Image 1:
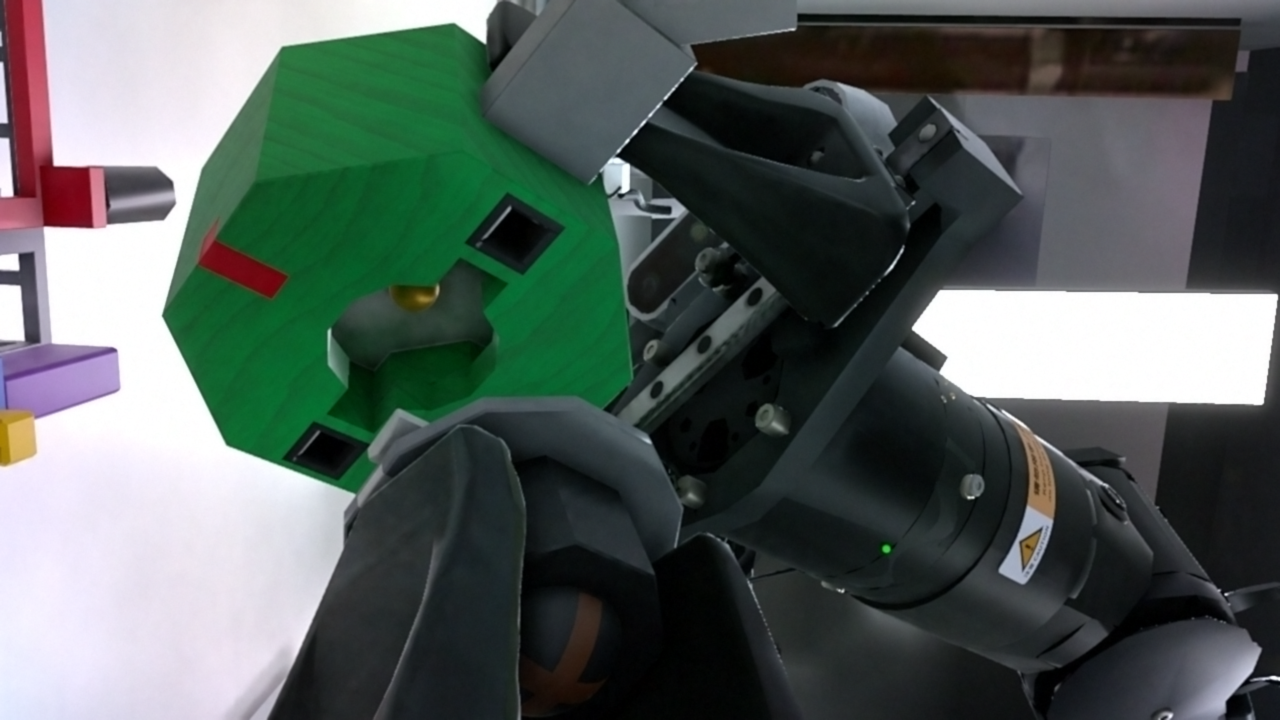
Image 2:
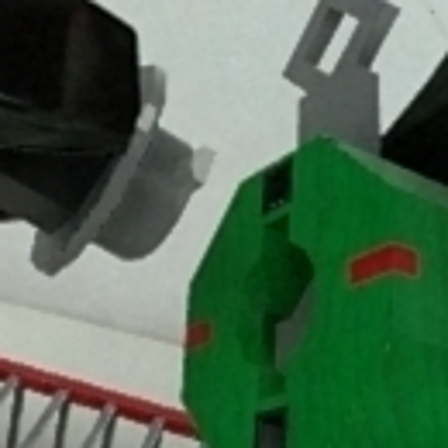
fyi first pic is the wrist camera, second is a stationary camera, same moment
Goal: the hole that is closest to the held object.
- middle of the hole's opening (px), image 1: (415, 350)
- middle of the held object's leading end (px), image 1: (497, 478)
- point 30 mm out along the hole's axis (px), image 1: (415, 500)
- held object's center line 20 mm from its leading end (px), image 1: (524, 575)
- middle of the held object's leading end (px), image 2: (166, 208)
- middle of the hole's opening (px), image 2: (274, 303)
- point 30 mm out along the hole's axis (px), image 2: (143, 265)
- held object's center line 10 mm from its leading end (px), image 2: (118, 180)
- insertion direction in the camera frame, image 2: [0.82, 0.27, 0.51]
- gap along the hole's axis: 30.1 mm
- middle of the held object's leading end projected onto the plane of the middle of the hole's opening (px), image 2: (296, 251)
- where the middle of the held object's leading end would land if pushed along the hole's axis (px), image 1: (486, 330)
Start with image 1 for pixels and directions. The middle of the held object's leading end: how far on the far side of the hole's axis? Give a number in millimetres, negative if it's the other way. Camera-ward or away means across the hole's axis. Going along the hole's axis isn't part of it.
-3.5
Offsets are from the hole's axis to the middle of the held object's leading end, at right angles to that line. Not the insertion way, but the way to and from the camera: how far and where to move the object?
3.5 mm farther from the camera
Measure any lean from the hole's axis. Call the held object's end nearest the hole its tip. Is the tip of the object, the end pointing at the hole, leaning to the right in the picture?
No
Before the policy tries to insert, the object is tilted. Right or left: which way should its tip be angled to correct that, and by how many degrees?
Right, 6 degrees
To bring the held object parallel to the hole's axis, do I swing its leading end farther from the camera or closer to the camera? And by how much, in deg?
14° closer
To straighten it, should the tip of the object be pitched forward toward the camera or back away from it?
The tip should be pitched forward toward the camera.
